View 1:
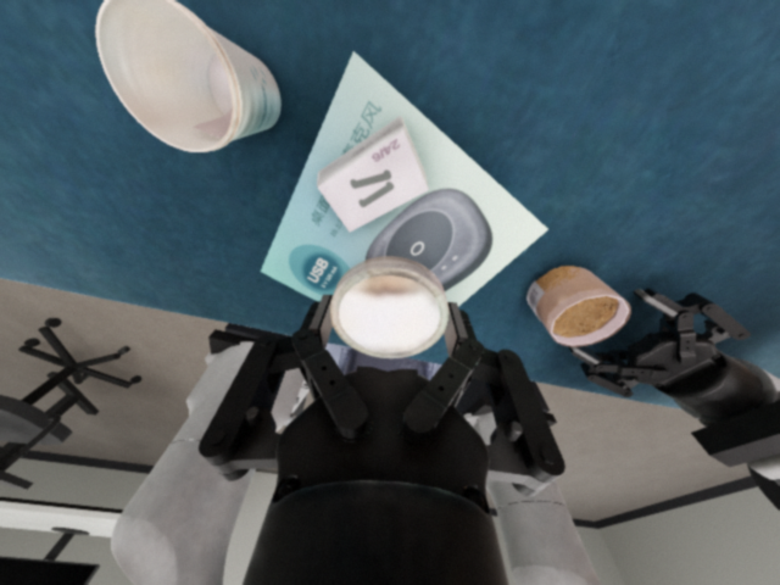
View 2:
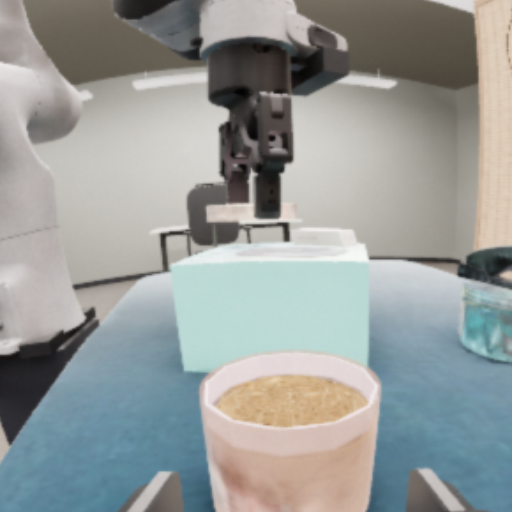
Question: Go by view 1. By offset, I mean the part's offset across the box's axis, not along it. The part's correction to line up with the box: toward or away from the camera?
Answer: Toward
